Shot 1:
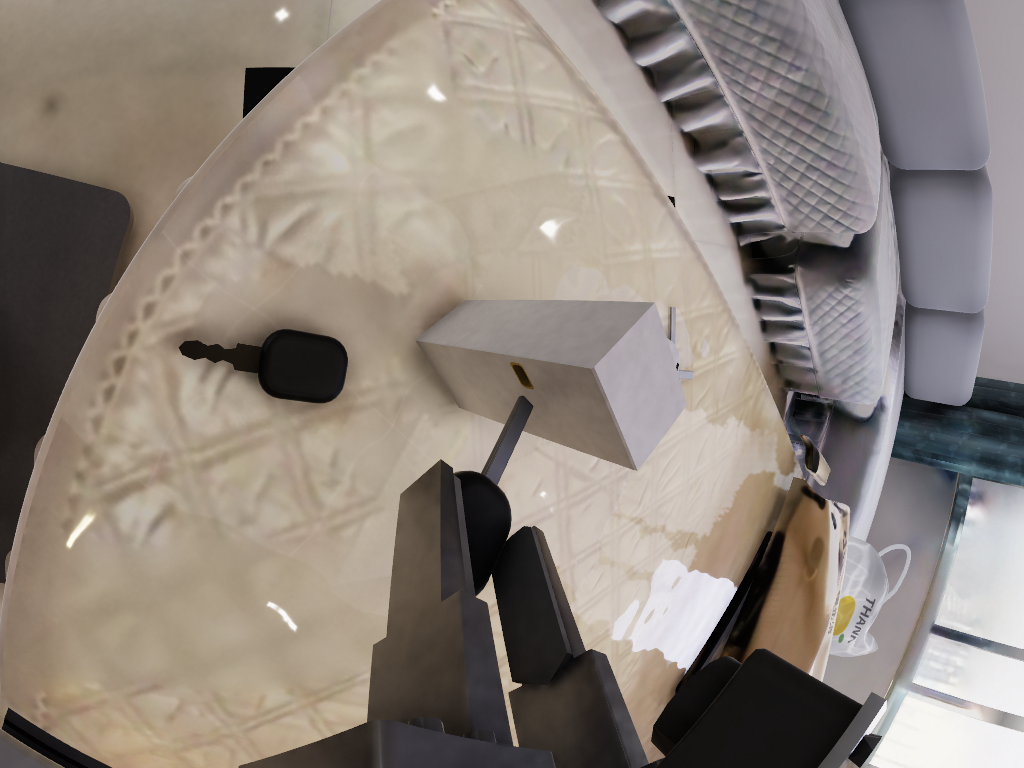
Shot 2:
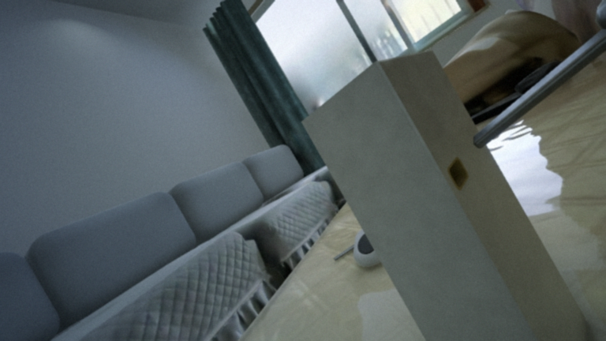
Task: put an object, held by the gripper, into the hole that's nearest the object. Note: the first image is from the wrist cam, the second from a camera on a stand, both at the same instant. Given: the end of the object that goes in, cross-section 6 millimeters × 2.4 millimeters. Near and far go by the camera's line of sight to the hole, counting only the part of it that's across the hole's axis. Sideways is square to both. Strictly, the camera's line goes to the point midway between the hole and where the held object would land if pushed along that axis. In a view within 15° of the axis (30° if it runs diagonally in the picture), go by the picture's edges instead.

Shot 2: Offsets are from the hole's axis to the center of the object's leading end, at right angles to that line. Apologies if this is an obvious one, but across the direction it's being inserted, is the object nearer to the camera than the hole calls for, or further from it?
further
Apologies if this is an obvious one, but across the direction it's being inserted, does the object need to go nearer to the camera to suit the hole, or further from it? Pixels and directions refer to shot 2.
nearer
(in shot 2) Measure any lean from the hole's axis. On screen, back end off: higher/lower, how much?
Higher, 20°
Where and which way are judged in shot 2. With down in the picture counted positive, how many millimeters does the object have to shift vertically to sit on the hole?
5.6 mm
